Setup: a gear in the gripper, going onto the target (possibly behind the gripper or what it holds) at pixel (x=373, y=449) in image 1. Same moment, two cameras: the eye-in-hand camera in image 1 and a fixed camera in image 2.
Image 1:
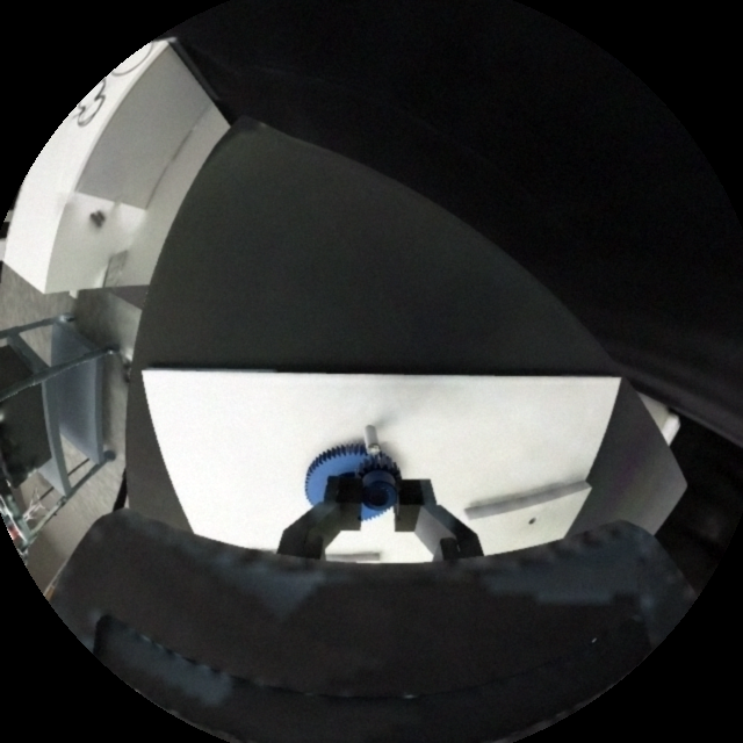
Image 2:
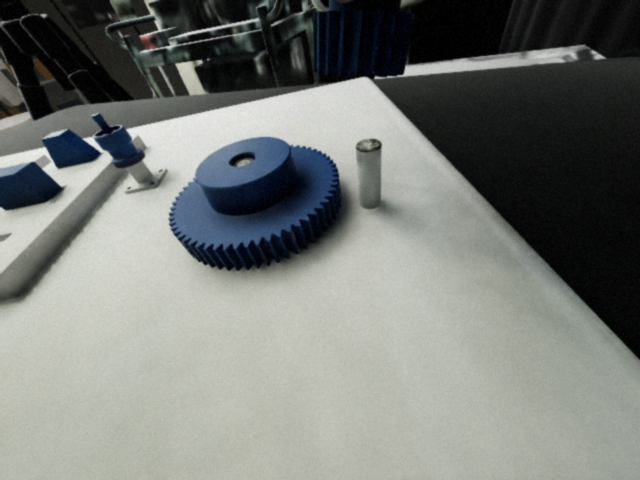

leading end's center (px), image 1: (377, 474)
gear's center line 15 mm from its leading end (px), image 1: (378, 490)
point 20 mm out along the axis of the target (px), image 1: (378, 472)
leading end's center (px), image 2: (358, 71)
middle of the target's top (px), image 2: (368, 144)
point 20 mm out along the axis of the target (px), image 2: (366, 64)
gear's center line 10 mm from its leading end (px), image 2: (363, 16)
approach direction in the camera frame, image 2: [0.16, 0.68, 0.71]
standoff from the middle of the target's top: 19 mm
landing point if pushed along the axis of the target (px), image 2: (361, 145)
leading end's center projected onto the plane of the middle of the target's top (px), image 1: (373, 453)

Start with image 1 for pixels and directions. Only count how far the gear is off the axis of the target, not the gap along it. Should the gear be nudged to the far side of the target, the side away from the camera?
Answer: No

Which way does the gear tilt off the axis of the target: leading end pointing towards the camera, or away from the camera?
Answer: away

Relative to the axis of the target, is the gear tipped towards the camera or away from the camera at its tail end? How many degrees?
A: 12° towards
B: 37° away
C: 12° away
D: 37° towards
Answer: A

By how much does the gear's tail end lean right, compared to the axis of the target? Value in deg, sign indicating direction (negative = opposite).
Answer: -3

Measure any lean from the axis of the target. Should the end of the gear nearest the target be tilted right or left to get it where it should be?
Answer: left

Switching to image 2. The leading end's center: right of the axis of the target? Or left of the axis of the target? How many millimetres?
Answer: 2 mm left
